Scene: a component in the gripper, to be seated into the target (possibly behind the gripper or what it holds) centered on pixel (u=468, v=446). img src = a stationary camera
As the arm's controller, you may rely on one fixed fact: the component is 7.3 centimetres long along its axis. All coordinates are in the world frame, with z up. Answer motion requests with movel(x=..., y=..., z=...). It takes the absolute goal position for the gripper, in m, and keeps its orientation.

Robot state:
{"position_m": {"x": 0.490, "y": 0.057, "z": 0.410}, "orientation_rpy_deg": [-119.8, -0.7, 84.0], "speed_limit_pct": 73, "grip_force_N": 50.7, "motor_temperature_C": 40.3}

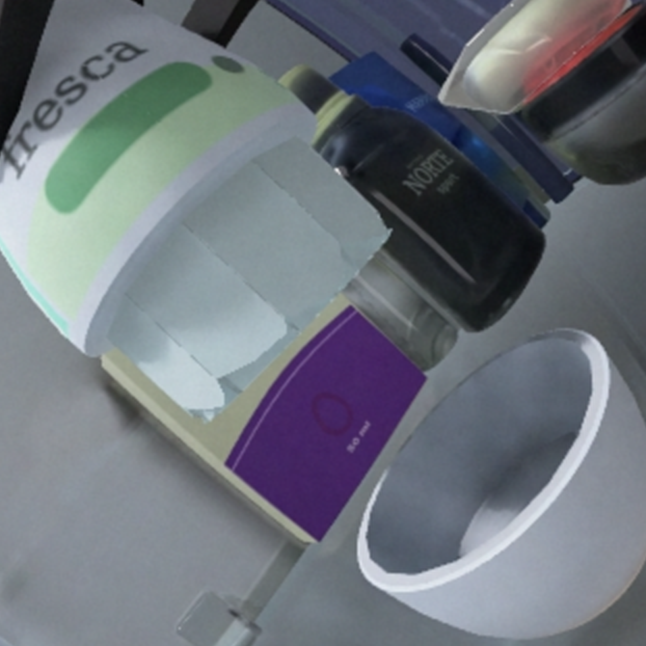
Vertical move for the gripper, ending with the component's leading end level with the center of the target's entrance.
movel(x=0.490, y=0.057, z=0.377)
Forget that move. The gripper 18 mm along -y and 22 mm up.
movel(x=0.490, y=0.039, z=0.432)
